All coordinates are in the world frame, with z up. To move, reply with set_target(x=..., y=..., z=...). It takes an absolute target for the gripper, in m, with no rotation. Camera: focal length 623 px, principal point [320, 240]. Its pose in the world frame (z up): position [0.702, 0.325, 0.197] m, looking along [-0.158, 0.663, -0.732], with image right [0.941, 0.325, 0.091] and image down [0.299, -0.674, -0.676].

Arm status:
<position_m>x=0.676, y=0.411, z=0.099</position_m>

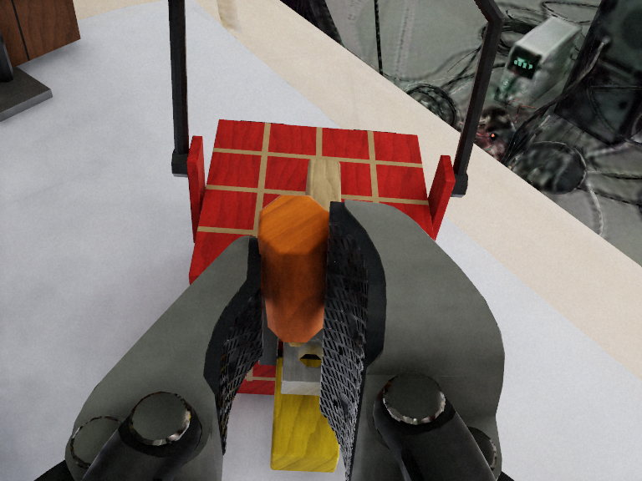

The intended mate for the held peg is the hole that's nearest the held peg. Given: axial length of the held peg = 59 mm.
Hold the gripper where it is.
set_target(x=0.676, y=0.411, z=0.099)
